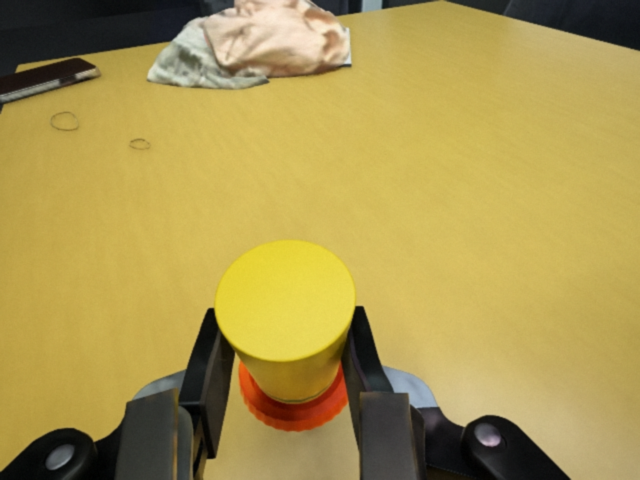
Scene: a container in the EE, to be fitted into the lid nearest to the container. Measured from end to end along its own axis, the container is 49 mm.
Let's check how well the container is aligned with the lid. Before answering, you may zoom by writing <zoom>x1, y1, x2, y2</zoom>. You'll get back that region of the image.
<zoom>160, 190, 450, 480</zoom>
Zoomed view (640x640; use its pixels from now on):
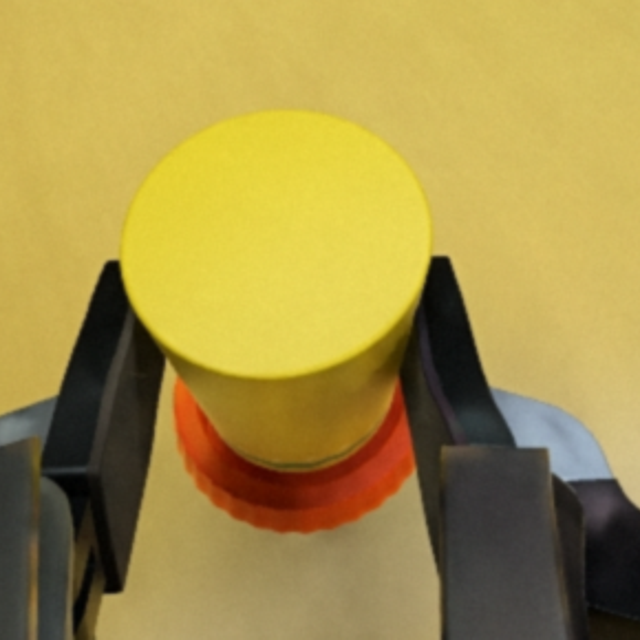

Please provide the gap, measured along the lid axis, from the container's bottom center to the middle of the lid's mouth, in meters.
0.007

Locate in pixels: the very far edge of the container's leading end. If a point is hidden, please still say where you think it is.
(287, 287)

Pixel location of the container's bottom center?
(299, 372)

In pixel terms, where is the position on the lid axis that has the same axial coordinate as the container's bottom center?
(298, 360)

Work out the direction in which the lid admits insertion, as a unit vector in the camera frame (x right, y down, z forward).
[0.03, 0.73, 0.68]

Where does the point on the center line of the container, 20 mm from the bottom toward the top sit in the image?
(291, 323)

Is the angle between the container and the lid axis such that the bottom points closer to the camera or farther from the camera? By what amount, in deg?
7° farther

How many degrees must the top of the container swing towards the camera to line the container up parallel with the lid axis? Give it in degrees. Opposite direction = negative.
-7

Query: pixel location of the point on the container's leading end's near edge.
(313, 472)

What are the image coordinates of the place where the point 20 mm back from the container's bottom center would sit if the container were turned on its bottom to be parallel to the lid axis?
(290, 309)

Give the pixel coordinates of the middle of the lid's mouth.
(301, 379)

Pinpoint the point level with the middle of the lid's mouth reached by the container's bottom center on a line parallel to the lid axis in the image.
(302, 392)

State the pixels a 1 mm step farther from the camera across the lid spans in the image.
4.9

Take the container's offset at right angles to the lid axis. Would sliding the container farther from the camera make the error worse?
No

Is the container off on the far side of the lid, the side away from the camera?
No

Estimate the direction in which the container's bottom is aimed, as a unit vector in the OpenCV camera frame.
[0.01, 0.64, 0.76]

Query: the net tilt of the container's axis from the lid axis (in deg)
7
